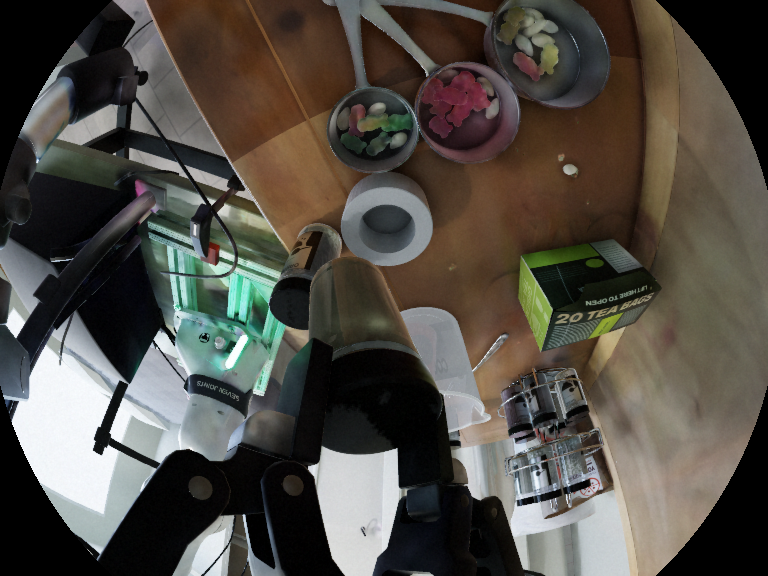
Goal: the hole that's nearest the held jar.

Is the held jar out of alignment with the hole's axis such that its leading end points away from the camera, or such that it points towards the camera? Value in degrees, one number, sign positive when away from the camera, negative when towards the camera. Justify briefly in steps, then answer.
If it were straight, the held jar would be seen about 44° from end-on
It's seen about 29° from end-on
Its back end leans 44 - 29 = 15° towards the camera, so its leading end points away from the camera
So: 15

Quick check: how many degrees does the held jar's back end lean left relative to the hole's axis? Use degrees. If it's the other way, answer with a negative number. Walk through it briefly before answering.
Leading end at (347, 289)
50 mm back along its center line: (359, 346)
If it were straight, that would be at (336, 365)
The difference has a component of 22.3 px right
At about 2.26 px/mm, that's 22.3 / 2.26 = 9.9 mm
Its back end leans asin(9.9 / 50) = 11° that way, so its leading end points left
So: -11
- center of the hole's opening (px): (386, 230)
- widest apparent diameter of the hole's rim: 57 px
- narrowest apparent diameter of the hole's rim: 48 px
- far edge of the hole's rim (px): (383, 253)
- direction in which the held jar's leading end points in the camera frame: [-0.21, -0.47, 0.85]
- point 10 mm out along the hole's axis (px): (386, 237)
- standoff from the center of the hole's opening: 68.3 mm
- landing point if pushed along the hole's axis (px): (358, 228)
